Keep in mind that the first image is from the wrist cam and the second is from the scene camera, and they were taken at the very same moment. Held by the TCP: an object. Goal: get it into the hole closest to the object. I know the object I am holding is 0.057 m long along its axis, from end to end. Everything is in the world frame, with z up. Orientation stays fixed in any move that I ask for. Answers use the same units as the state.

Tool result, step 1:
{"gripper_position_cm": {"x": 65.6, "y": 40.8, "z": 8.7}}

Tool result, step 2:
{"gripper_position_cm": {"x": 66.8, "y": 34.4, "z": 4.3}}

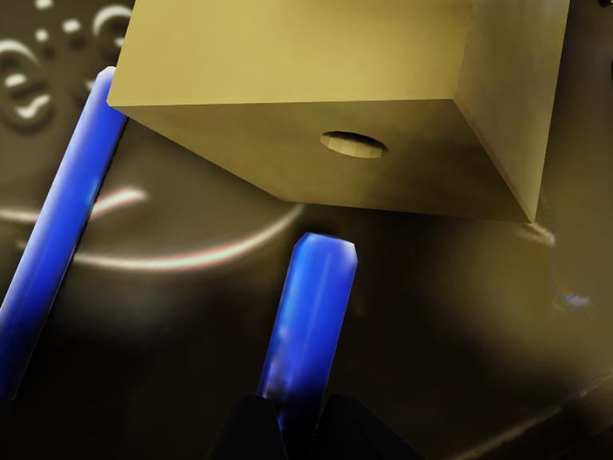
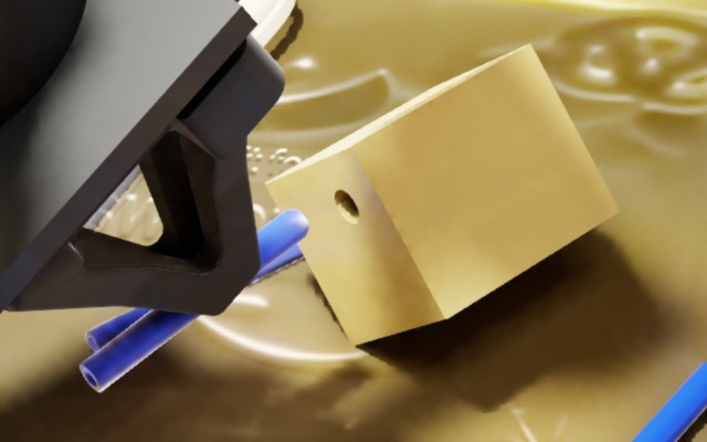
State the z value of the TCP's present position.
4.3

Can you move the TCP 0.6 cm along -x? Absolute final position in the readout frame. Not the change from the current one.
{"x": 66.2, "y": 34.4, "z": 4.3}

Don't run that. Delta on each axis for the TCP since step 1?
{"x": 1.2, "y": -6.4, "z": -4.4}
